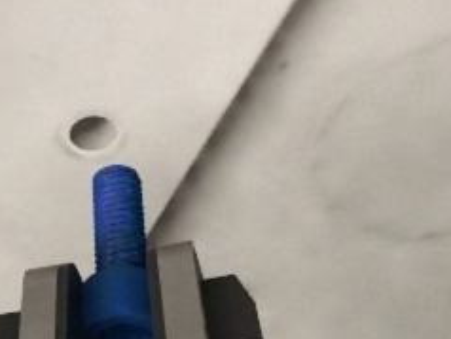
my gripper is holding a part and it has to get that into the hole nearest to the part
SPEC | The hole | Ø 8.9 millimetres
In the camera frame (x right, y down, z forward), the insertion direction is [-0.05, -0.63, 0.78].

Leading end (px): [116, 179]
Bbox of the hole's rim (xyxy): [70, 116, 116, 151]
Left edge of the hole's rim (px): [69, 136]
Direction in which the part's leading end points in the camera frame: [-0.04, -0.73, 0.68]
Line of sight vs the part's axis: 54°
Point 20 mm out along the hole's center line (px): [98, 212]
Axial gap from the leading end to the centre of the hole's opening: 20.2 mm
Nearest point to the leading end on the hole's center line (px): [98, 213]
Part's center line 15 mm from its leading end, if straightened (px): [122, 249]
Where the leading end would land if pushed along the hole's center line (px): [109, 101]
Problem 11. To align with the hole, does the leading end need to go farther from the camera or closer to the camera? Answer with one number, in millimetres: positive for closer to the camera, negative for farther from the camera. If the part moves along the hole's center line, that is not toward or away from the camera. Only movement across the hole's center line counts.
-8.2
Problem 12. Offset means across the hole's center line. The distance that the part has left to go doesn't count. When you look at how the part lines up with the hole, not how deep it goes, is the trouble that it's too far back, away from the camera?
No
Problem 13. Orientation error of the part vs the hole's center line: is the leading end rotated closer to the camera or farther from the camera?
Closer
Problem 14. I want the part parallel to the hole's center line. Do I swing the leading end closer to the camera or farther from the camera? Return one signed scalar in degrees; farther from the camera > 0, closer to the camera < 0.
8
